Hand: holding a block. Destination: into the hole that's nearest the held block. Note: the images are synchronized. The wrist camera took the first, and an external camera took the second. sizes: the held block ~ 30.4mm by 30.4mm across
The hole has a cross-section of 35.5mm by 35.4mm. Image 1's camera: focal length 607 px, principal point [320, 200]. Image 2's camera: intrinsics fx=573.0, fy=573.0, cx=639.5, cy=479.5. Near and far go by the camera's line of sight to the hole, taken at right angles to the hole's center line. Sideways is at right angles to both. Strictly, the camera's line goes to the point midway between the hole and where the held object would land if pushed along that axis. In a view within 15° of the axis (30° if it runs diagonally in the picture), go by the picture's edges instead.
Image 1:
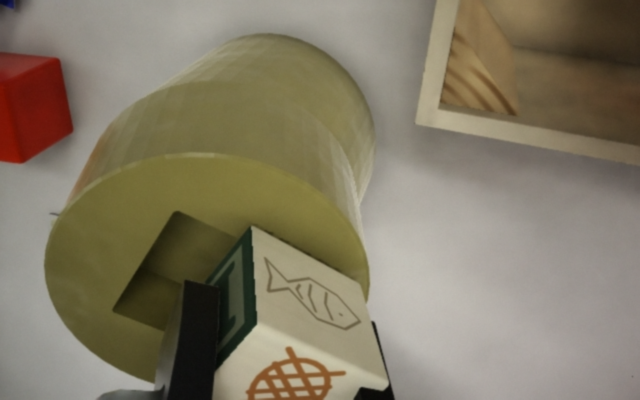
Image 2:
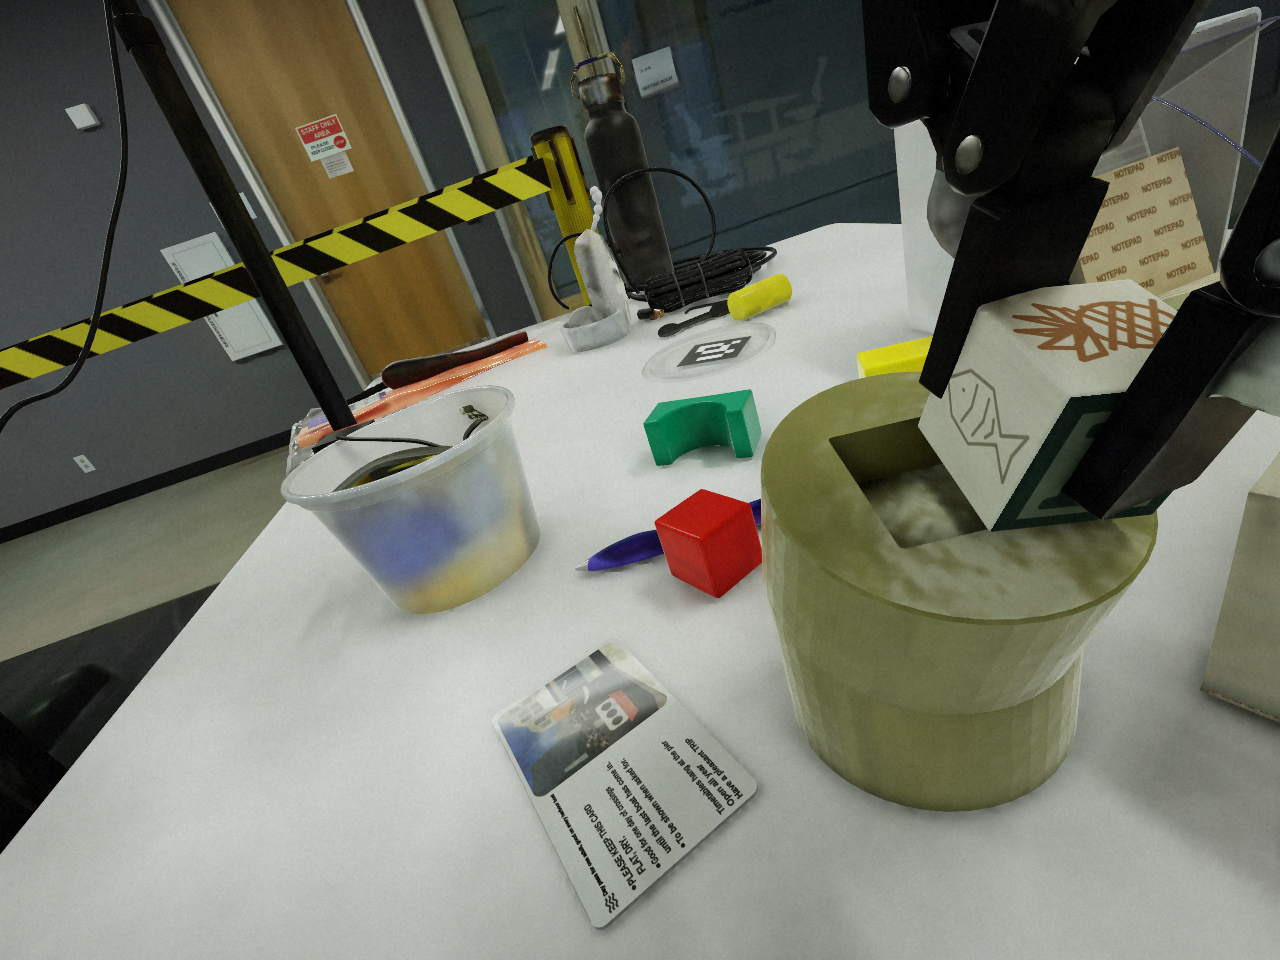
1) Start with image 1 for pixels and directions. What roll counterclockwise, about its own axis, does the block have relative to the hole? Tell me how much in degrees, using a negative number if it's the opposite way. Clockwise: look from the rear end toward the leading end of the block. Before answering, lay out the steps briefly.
Across its leading end, its midline runs from [211, 271] to [321, 325]
Matched to the hole, that would run from [208, 275] to [324, 322]
So it's rolled about 5° clockwise
Answer: -5

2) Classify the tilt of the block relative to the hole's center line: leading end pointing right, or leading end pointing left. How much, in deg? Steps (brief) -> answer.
Leading end at [268, 299]
20 mm back along its center line: [273, 365]
If it were straight, that would be at [266, 370]
The difference has a component of 7.0 px right
At about 5.02 px/mm, that's 7.0 / 5.02 = 1.4 mm
Its rear end leans asin(1.4 / 20) = 4° that way, so its leading end points left
Answer: left, 4°

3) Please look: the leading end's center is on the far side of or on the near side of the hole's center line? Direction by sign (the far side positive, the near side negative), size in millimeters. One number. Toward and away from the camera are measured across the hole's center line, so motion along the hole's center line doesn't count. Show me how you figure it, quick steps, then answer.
Image 1: leading end at [268, 299], hole at [210, 292]
Image 2: leading end at [1023, 467], hole at [938, 469]
Let g be the gap along the axis, d the offset away from image 1's camera, and s the offset to the right in image 1
s ≈ 13.4 mm
In image 1 it looks 0.1 mm out along the axis: 0.69 g + 0.72 d - 0.05 s = 0.1
In image 2 it looks 4.0 mm out along the axis: 0.74 g - 0.6 d - 0.3 s = 4.0
Solving: g = 6.6 mm, d = -5.2 mm
Answer: -5.2

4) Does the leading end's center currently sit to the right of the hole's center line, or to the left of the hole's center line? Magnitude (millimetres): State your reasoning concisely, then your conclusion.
Leading end at [268, 299], hole at [210, 292]
Gap along the axis ≈ 6.5 mm
Pushed straight in, it lands at [269, 280]
Its miss has a component of 57.2 px right
Scale that way ≈ 4.26 px/mm
Offset = 57.2 / 4.26 = 13.4 mm
Answer: right, 13.4 mm

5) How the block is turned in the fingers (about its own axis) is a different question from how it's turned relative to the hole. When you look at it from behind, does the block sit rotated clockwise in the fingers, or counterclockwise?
clockwise

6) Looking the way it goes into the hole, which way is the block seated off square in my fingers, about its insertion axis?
Clockwise

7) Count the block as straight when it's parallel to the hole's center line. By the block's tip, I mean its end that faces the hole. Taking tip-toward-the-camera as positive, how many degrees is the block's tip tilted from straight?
-4 degrees
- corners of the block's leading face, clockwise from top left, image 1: [250, 222], [361, 282], [284, 365], [174, 317]
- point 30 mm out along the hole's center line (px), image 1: [194, 397]
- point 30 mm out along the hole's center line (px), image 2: [972, 351]
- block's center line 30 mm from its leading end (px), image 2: [1101, 333]
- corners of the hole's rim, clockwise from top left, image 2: [827, 438], [969, 404], [1075, 508], [901, 550]
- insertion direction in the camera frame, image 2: [0.16, 0.71, 0.69]
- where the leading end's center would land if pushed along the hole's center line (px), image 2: [1014, 490]
